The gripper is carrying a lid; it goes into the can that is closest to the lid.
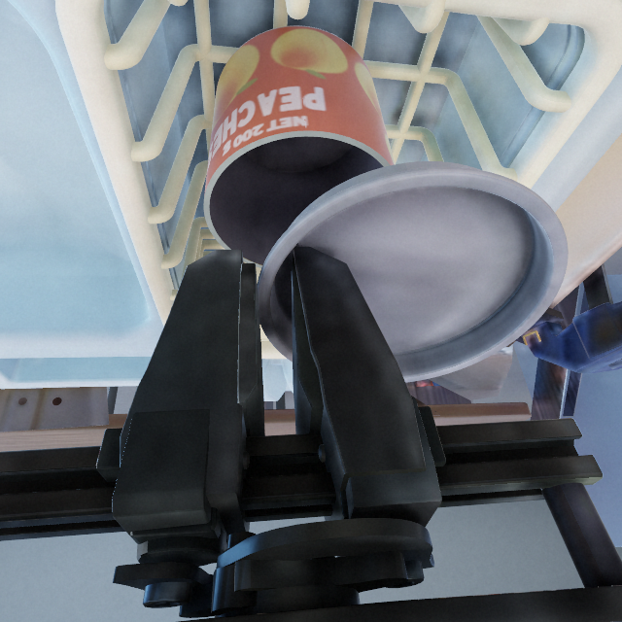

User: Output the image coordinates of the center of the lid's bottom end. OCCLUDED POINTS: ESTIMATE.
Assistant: (399, 278)

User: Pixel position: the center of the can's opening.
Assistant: (303, 215)

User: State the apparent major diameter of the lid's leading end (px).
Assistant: 268

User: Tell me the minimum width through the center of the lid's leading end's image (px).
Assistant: 183

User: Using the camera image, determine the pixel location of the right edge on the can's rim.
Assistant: (397, 200)

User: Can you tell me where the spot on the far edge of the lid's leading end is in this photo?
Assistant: (400, 350)

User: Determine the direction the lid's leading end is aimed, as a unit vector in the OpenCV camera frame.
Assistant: [-0.05, -0.76, 0.65]

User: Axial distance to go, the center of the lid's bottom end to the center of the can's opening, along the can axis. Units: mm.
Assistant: 42.2 mm

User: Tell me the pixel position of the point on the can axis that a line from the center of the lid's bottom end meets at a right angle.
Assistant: (312, 330)

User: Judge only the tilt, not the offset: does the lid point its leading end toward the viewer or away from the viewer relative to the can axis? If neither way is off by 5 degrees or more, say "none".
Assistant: Away

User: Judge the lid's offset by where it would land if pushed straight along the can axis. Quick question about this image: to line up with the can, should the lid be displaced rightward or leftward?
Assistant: It should be displaced leftward.

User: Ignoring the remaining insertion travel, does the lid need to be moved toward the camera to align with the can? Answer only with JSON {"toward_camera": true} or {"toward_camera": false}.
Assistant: {"toward_camera": false}

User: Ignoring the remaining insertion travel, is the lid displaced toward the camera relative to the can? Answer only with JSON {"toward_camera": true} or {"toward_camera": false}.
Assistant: {"toward_camera": true}
